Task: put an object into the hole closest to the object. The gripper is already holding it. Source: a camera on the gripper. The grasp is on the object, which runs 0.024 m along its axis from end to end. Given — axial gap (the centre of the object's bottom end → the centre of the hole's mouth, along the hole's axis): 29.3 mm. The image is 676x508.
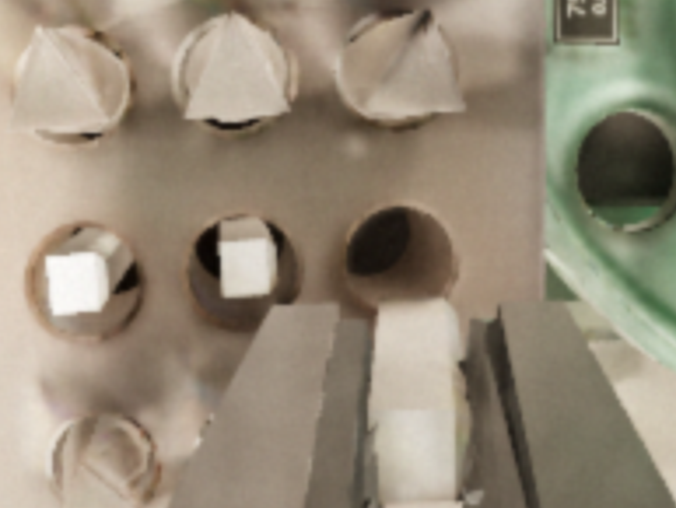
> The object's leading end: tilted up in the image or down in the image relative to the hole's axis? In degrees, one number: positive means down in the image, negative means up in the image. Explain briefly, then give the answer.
Leading end at [418, 333]
20 mm back along its center line: [419, 433]
If it were straight, that would be at [478, 398]
The difference has a component of 34.1 px down in the image
At about 15.54 px/mm, that's 34.1 / 15.54 = 2.2 mm
Its rear end leans asin(2.2 / 20) = 6° that way, so its leading end points up in the image
=> -6
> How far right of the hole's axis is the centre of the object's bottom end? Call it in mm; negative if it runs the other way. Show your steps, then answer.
Leading end at [418, 333], hole at [400, 260]
Gap along the axis ≈ 29.3 mm
Pushed straight in, it lands at [367, 278]
Its miss has a component of 33.2 px left
Scale that way ≈ 9.24 px/mm
Offset = 33.2 / 9.24 = 3.6 mm
=> -3.6
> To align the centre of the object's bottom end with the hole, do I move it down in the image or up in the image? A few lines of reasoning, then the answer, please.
Leading end at [418, 333], hole at [400, 260]
Gap along the axis ≈ 29.3 mm
Pushed straight in, it lands at [367, 278]
Its miss has a component of 16.6 px down in the image
Scale that way ≈ 9.21 px/mm
Offset = 16.6 / 9.21 = 1.8 mm
=> up
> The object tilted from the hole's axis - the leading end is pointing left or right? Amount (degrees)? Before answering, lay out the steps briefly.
Leading end at [418, 333]
20 mm back along its center line: [419, 433]
If it were straight, that would be at [478, 398]
The difference has a component of 57.0 px left
At about 15.84 px/mm, that's 57.0 / 15.84 = 3.6 mm
Its rear end leans asin(3.6 / 20) = 10° that way, so its leading end points right
=> 10° right
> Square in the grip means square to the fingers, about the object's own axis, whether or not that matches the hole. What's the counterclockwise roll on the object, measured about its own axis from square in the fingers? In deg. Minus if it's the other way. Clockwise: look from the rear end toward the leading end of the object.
0
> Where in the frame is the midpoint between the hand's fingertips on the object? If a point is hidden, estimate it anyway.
[418, 414]
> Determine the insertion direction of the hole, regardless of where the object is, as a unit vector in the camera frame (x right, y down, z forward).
[-0.18, -0.30, 0.94]
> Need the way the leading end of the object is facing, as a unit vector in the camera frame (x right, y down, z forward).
[0.00, -0.41, 0.91]
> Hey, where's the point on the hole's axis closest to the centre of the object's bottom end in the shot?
[462, 309]
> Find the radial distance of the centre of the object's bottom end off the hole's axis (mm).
4.0
